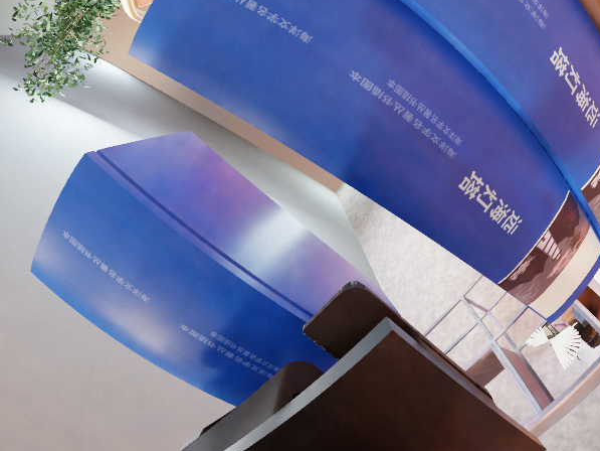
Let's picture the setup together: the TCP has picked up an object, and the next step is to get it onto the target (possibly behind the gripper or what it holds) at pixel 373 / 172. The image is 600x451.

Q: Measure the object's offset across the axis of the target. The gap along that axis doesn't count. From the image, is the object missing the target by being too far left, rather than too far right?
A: No

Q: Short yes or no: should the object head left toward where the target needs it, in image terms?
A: Yes

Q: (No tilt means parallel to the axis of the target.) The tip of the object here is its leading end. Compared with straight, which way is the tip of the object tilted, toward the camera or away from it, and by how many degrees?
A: Away from the camera, 12.2°

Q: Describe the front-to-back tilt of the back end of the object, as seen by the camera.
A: Leaning toward the camera

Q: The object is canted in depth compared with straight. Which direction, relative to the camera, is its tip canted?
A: Away from the camera

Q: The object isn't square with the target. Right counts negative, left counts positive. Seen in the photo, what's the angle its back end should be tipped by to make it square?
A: -5.8°
